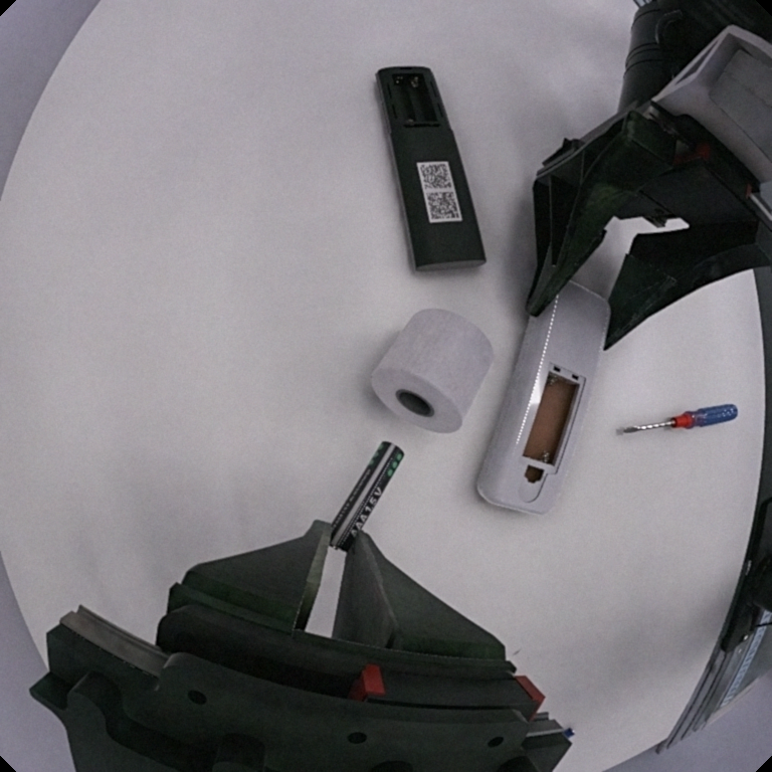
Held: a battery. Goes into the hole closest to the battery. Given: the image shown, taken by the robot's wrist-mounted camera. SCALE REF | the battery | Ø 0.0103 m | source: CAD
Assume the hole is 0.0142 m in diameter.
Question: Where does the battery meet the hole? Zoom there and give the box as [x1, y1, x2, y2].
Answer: [270, 360, 480, 570]
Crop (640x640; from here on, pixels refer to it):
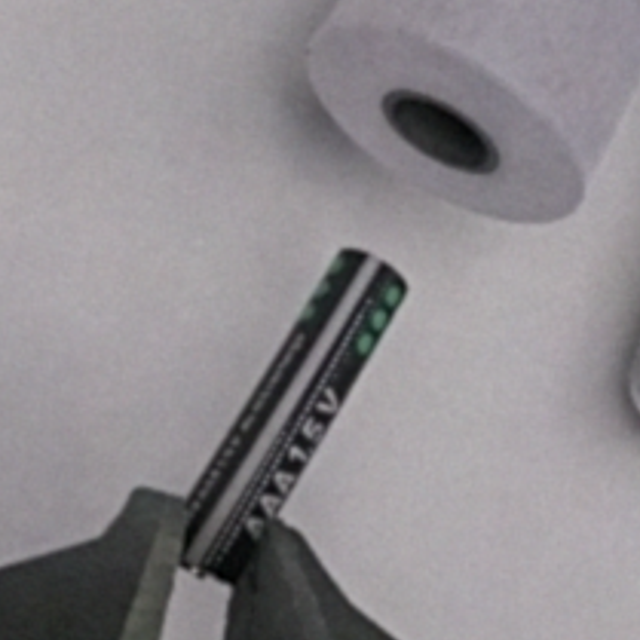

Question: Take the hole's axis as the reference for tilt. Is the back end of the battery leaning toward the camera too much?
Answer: Yes

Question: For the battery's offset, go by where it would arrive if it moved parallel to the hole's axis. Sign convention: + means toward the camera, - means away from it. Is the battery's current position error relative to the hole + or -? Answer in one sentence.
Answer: The error is -.

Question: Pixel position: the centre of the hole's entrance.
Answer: (439, 133)

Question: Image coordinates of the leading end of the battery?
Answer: (375, 267)

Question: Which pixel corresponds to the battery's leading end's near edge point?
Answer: (382, 255)

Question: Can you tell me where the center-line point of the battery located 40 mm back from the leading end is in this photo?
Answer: (209, 543)

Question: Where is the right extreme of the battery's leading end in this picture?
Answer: (410, 288)

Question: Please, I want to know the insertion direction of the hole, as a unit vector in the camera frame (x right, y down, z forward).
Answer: [0.50, -0.76, 0.41]

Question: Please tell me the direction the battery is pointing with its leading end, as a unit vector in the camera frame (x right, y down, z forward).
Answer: [0.48, -0.74, 0.46]

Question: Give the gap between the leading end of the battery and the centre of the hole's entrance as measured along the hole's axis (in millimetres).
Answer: 18.1 mm

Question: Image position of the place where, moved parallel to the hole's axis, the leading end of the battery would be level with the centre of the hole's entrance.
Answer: (443, 155)

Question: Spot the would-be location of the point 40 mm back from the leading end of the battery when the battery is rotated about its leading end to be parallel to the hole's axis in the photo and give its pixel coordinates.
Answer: (204, 541)

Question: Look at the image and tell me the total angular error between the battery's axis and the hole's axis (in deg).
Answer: 3 degrees
